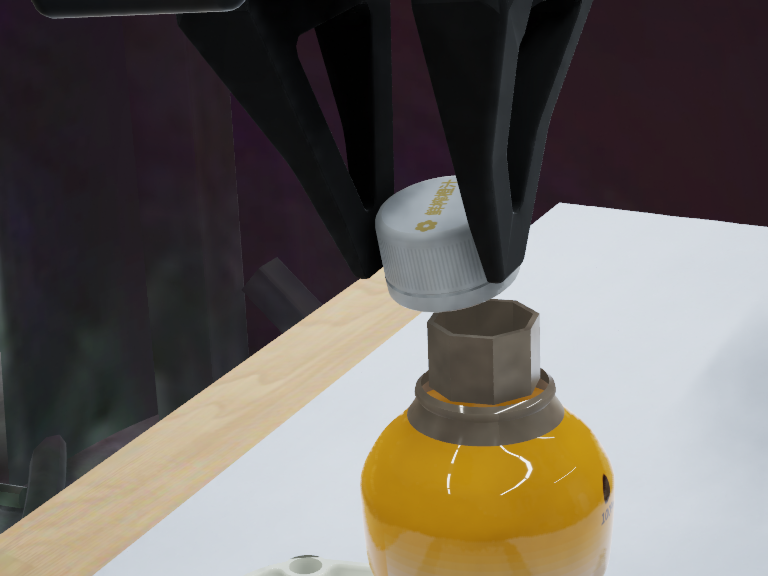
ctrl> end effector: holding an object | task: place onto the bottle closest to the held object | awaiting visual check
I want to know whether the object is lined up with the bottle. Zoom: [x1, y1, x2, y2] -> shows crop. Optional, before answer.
[360, 190, 620, 450]
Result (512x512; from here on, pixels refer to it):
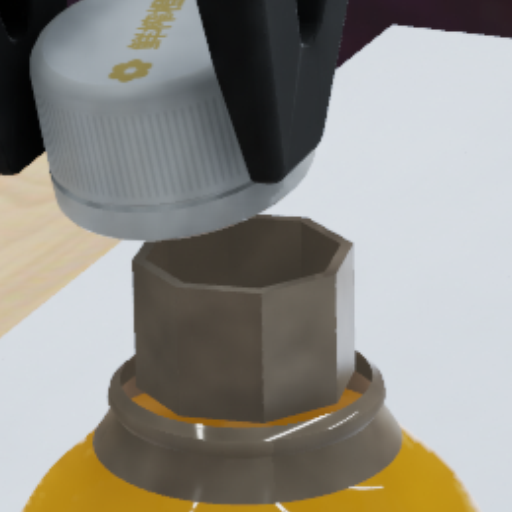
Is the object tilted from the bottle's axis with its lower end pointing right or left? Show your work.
Lower end at (185, 171)
10 mm back along its center line: (169, 98)
If it were straight, that would be at (183, 91)
The difference has a component of 14.4 px left
At about 8.59 px/mm, that's 14.4 / 8.59 = 1.7 mm
Its upper end leans asin(1.7 / 10) = 10° that way, so its lower end points right
=> Right
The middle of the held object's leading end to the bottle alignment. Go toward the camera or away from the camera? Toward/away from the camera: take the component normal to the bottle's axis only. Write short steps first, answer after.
Lower end at (185, 171), bottle at (243, 251)
Gap along the axis ≈ 6.6 mm
Pushed straight on, it lands at (186, 223)
Its miss has a component of 29.0 px away from the camera
Scale that way ≈ 3.14 px/mm
Offset = 29.0 / 3.14 = 9.2 mm
=> Toward
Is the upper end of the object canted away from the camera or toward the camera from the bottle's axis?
Toward
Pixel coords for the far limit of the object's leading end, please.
(181, 108)
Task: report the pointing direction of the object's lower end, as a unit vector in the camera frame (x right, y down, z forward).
[0.21, 0.85, 0.48]
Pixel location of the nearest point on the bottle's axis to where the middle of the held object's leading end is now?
(242, 198)
